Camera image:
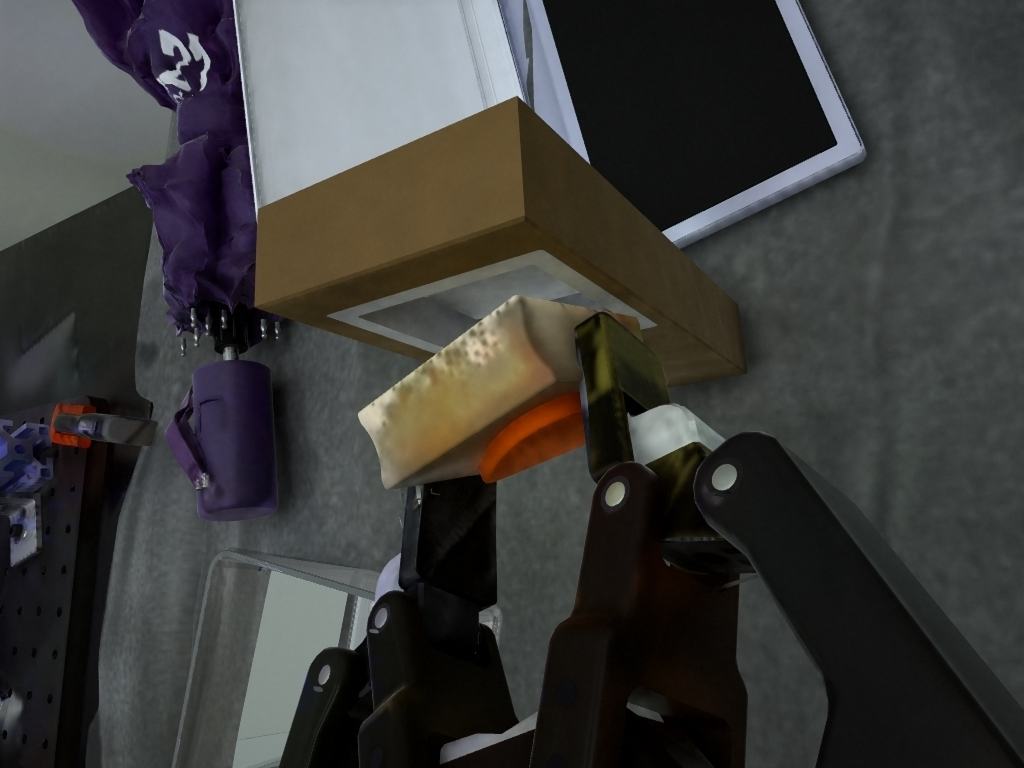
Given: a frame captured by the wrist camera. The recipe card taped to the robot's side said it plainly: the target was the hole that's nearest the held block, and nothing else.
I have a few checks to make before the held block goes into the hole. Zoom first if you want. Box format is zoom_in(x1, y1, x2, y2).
zoom_in(200, 0, 780, 580)
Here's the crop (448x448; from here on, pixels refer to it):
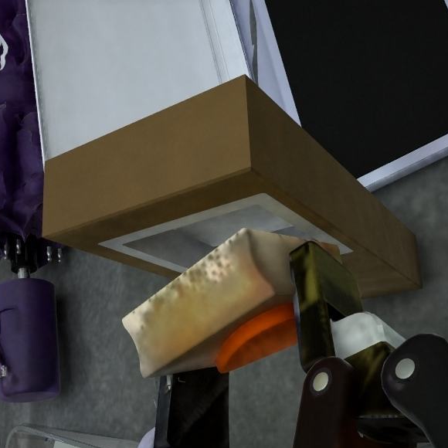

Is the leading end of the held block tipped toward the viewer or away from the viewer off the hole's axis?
Away

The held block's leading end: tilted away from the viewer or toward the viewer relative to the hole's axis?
Away

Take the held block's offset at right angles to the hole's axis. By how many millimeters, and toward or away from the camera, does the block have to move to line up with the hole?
25.1 mm away from the camera.

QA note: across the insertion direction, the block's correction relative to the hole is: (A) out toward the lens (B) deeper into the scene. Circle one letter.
B

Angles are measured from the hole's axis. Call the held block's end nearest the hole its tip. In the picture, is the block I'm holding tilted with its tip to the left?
Yes

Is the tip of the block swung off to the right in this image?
No.

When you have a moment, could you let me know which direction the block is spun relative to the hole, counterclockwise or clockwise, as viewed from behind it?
Counterclockwise

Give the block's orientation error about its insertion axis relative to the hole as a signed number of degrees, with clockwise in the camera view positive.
-6°

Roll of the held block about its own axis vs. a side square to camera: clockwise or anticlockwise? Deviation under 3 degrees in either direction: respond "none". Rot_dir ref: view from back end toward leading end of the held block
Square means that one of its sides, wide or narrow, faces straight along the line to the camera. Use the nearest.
Anticlockwise
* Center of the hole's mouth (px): (232, 247)
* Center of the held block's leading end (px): (233, 279)
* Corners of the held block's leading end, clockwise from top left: (119, 319), (243, 225), (337, 243), (227, 315)
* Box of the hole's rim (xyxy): [120, 203, 334, 278]
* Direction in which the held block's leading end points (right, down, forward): [-0.39, -0.88, 0.28]
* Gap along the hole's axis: 18.4 mm
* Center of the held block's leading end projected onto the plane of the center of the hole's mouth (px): (230, 220)
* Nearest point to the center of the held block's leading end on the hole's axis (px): (235, 299)
